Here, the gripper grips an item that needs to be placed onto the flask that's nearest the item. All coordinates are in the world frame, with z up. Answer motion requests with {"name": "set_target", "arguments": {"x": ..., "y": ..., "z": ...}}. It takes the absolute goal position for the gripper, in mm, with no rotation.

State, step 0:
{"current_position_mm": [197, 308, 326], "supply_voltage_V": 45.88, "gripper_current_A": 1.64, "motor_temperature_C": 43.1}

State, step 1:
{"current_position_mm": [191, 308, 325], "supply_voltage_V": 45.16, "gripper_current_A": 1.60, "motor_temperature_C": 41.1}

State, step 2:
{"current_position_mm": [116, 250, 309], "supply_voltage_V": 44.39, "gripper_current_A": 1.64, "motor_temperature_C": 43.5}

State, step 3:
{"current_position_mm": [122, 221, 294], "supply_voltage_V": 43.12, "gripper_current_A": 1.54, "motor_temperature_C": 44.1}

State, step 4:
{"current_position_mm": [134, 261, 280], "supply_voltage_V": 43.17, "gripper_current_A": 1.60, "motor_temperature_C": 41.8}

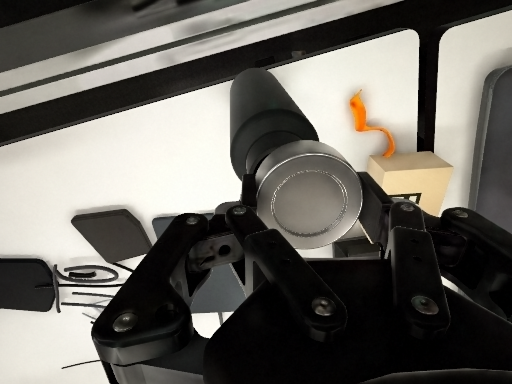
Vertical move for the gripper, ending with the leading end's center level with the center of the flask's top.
{"name": "set_target", "arguments": {"x": 134, "y": 261, "z": 251}}
